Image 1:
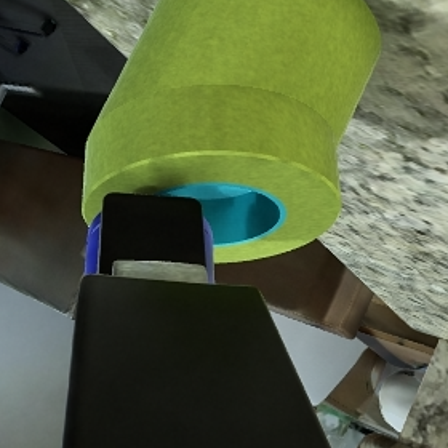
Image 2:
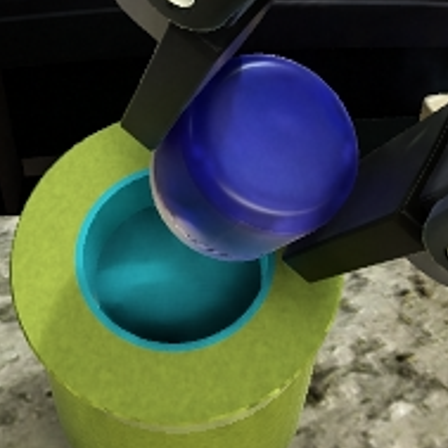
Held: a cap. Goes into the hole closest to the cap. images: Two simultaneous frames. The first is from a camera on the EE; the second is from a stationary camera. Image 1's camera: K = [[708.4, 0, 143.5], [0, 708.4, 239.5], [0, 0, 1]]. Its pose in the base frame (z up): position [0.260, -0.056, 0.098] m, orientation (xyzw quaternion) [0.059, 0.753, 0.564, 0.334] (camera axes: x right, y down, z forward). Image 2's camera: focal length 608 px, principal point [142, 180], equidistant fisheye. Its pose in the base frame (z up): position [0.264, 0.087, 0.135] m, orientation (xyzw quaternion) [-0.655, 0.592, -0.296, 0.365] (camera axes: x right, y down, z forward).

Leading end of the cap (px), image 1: [150, 240]
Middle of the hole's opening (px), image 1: [209, 217]
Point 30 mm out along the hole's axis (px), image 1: [211, 332]
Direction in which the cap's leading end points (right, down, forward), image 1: [0.02, -0.73, 0.68]
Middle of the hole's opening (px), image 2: [174, 252]
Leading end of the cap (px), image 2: [230, 179]
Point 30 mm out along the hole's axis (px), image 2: [164, 177]
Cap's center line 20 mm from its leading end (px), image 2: [272, 142]
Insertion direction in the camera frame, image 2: [0.10, 0.47, 0.88]
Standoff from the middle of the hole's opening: 0.0080 m
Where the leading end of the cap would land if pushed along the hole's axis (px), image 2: [229, 198]
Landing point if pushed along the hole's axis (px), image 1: [150, 210]
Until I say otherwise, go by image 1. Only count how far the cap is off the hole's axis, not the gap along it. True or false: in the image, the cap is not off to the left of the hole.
False
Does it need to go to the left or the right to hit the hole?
right
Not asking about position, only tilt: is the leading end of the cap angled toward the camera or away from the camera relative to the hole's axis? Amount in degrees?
Away, 20 degrees
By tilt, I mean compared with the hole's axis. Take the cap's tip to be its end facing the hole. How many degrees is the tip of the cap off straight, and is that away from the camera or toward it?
20°, away from the camera
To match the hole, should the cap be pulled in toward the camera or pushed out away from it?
Pushed out
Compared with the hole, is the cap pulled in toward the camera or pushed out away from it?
Pulled in
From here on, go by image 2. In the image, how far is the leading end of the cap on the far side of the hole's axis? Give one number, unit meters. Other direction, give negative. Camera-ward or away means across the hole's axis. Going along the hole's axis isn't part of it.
0.0111
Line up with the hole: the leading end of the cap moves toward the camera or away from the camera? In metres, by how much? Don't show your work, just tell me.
Toward, 0.0111 m
